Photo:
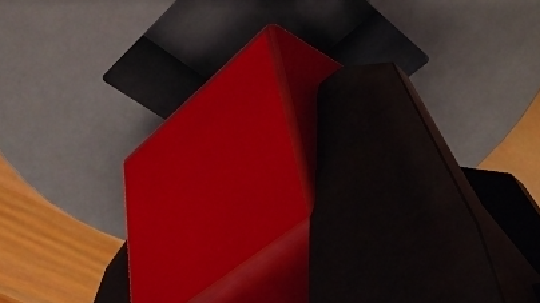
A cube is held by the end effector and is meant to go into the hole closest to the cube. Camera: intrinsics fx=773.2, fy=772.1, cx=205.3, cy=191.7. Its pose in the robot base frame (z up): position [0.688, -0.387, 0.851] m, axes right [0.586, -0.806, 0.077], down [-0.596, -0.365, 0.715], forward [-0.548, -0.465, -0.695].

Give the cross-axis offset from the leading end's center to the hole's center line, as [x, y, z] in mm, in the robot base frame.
[4.1, 3.5, 0.0]
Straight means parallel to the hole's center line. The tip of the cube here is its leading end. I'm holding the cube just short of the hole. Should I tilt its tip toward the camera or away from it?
Away from the camera.
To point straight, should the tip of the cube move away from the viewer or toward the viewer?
away
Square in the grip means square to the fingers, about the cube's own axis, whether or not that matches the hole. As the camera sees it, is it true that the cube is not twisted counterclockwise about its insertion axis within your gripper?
No
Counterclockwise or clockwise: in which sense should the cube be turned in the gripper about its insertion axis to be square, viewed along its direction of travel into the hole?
Clockwise
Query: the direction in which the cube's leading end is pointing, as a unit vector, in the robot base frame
[0.08, 0.10, -0.99]
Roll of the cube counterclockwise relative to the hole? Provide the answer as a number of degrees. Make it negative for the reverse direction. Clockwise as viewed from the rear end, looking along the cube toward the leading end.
3
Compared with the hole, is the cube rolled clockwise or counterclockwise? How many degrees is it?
3 degrees counterclockwise
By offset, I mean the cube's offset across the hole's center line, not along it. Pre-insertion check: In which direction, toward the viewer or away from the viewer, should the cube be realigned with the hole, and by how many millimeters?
Toward the viewer, 5.4 mm
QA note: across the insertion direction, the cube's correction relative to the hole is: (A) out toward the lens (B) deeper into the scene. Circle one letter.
A
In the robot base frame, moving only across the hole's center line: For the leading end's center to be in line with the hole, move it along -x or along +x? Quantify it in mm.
4.1 mm +x
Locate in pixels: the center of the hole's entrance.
(267, 68)
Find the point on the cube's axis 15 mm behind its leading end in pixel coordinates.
(296, 229)
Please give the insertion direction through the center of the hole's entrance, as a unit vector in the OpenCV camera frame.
[-0.08, -0.71, 0.70]
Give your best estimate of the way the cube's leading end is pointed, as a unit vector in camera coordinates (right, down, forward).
[-0.11, -0.79, 0.60]
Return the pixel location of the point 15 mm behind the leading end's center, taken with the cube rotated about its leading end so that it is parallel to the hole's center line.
(293, 220)
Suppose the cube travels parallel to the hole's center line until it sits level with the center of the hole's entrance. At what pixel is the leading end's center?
(268, 100)
